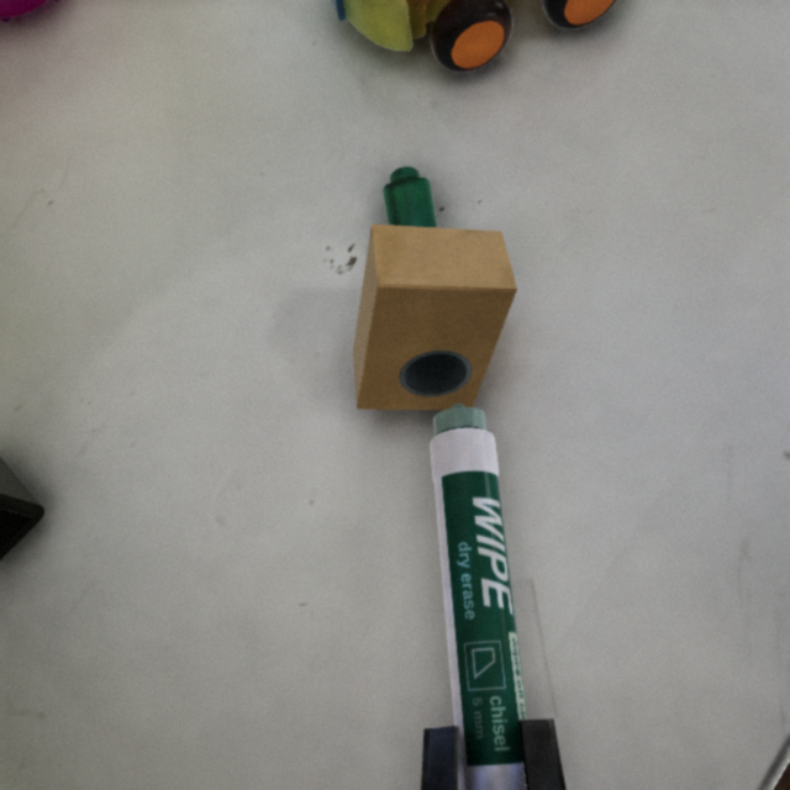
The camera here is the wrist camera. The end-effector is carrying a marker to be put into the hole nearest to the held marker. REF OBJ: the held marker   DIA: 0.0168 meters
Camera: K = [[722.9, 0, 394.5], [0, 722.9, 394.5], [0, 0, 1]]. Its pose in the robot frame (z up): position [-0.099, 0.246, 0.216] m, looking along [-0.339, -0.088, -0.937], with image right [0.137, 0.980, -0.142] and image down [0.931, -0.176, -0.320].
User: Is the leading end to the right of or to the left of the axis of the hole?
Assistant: right

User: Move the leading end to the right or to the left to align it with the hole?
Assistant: left

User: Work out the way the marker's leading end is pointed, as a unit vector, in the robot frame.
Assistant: [-0.99, 0.07, -0.09]

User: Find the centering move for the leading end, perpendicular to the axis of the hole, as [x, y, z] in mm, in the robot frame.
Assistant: [-0.1, -4.5, 0.3]

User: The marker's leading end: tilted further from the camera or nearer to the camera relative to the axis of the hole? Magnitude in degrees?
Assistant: nearer, 12 deg

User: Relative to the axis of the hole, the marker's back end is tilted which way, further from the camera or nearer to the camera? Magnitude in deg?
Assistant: further, 12 deg

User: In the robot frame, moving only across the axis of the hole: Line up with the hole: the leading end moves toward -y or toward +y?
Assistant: -y

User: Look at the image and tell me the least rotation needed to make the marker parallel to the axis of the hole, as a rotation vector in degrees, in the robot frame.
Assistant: [-1, -12, 4]

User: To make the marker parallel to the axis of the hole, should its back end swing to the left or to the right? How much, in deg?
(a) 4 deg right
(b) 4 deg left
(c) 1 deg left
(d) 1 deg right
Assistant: a

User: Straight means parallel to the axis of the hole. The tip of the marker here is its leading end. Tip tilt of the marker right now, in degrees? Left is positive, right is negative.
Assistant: -4°

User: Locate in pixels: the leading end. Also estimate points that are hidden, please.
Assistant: (457, 403)

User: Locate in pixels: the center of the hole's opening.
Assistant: (435, 374)

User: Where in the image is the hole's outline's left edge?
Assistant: (404, 379)

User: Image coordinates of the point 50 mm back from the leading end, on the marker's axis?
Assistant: (477, 597)

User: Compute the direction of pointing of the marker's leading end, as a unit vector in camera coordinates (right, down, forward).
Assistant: [-0.06, -0.91, 0.42]

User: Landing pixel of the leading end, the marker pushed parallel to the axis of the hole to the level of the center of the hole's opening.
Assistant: (451, 372)

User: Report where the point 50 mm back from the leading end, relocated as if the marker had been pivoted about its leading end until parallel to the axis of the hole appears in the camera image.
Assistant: (489, 583)
